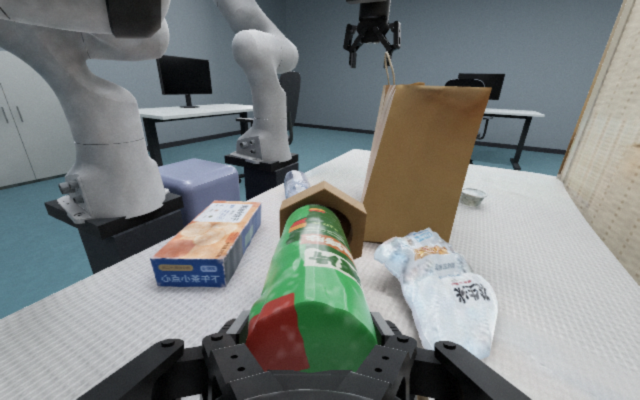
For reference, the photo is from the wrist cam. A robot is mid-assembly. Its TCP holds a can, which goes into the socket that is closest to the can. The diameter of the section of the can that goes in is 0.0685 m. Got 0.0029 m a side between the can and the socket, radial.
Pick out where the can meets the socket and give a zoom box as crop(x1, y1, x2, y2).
crop(140, 60, 480, 400)
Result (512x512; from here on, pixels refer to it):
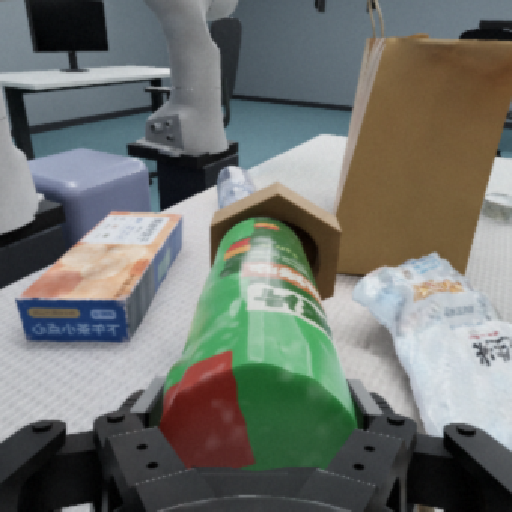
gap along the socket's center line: 8 mm
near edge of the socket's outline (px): [275, 220]
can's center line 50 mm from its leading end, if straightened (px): [259, 295]
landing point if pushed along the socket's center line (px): [261, 254]
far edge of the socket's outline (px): [273, 301]
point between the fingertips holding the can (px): [257, 403]
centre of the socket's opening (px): [274, 262]
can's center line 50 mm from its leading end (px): [260, 282]
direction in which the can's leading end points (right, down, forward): [-0.02, -0.20, 0.98]
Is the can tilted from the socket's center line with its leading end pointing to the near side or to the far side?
far side
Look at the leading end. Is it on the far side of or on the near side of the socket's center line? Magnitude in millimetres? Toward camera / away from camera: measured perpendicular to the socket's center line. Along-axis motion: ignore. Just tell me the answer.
near side, 7 mm
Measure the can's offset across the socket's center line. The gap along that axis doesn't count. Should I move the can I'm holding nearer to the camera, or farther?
I should move it farther.
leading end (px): [260, 259]
